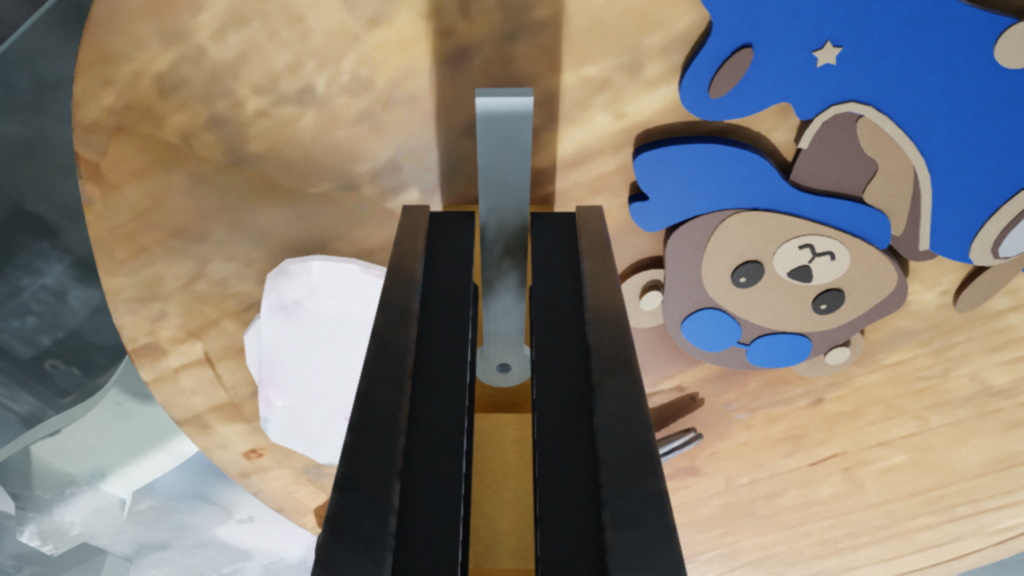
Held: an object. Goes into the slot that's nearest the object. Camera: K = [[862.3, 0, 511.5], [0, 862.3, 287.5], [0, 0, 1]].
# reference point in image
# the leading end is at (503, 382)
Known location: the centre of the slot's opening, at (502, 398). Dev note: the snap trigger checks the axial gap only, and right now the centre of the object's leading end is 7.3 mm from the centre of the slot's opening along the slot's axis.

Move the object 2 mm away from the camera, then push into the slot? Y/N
Yes. It's already straight, so go ahead.
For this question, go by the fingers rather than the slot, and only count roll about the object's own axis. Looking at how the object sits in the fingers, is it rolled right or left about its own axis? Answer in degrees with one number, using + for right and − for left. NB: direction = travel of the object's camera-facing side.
2
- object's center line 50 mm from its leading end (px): (504, 181)
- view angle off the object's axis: 39 deg
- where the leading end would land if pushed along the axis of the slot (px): (503, 405)
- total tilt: 1 deg
